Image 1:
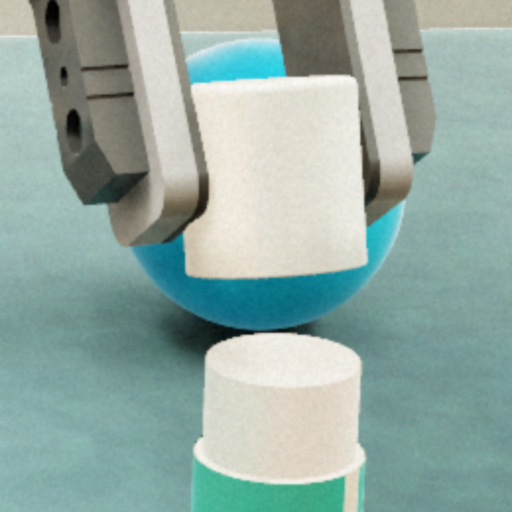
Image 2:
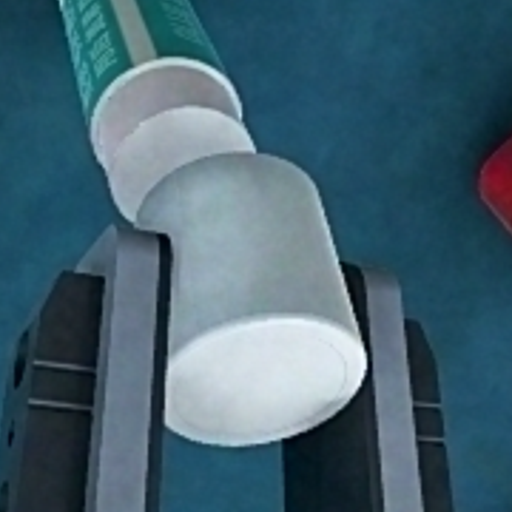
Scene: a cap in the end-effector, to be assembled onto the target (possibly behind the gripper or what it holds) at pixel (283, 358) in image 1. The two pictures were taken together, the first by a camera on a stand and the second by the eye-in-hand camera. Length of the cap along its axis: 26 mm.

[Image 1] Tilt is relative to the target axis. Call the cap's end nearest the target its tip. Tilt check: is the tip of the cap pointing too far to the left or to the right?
right
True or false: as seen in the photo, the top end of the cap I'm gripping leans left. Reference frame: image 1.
True
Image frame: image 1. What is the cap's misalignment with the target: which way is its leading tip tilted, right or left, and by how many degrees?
Right, 6 degrees
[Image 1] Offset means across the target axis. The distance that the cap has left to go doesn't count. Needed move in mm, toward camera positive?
-3 mm
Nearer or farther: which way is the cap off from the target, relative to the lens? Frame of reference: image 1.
Nearer
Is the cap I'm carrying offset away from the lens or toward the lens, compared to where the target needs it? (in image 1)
It's offset toward the lens.
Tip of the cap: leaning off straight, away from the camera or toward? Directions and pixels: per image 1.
Toward
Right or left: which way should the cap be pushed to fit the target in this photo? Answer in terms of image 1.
It should be pushed to the right.
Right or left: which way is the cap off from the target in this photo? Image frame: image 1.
It's off to the left.
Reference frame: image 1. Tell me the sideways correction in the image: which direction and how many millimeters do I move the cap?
Right, 2 mm
